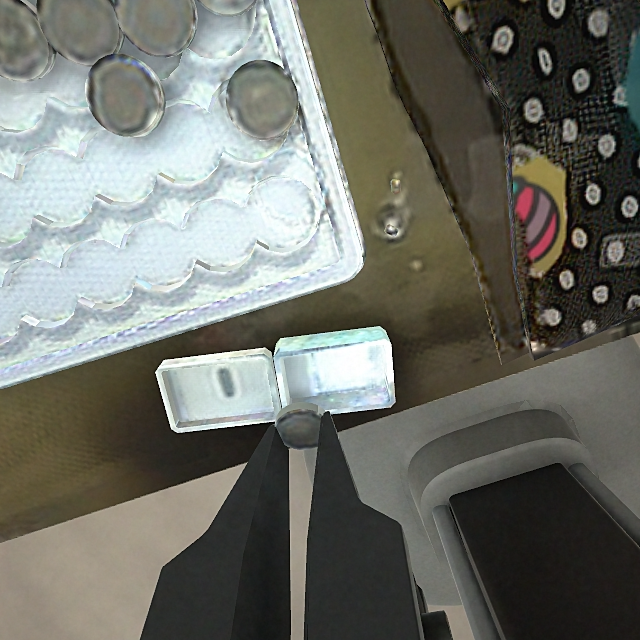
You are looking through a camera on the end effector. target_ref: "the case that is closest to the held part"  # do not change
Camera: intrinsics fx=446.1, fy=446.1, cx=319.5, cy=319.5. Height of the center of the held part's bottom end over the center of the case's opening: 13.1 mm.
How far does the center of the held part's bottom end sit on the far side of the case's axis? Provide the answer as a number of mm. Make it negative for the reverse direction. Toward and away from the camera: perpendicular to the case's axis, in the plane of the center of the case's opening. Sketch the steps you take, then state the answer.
Leading end at (302, 420), case at (335, 380)
Gap along the axis ≈ 13.1 mm
Pushed straight in, it lands at (303, 389)
Its miss has a component of 8.2 px further from the camera
Scale that way ≈ 3.78 px/mm
Offset = 8.2 / 3.78 = 2.2 mm
Answer: 2.2

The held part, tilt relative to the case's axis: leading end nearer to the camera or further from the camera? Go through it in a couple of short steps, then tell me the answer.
Leading end at (302, 420)
10 mm back along its center line: (301, 457)
If it were straight, that would be at (302, 449)
The difference has a component of 8.9 px further from the camera
At about 4.44 px/mm, that's 8.9 / 4.44 = 2.0 mm
Its tail end leans asin(2.0 / 10) = 12° that way, so its leading end points nearer to the camera
Answer: nearer
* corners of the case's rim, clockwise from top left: (278, 357), (385, 344), (390, 402), (288, 414)
